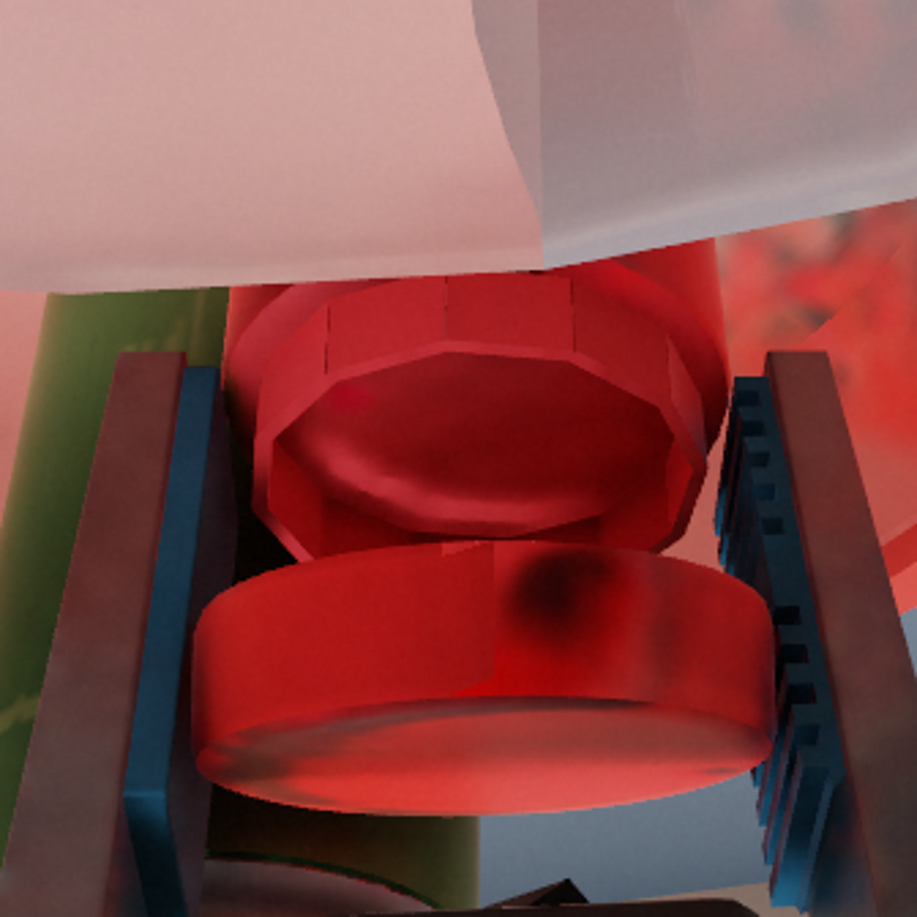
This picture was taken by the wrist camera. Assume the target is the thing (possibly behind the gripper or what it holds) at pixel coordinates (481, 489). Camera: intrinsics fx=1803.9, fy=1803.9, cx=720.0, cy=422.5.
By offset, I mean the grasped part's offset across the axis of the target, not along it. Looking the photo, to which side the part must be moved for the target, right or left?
Left

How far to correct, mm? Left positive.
1 mm

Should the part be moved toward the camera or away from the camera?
away from the camera

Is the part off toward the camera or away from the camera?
toward the camera

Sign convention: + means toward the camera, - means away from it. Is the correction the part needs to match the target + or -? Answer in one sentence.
The correction is -.

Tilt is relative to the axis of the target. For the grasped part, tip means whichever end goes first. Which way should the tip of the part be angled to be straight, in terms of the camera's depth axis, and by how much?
Away from the camera, 16°
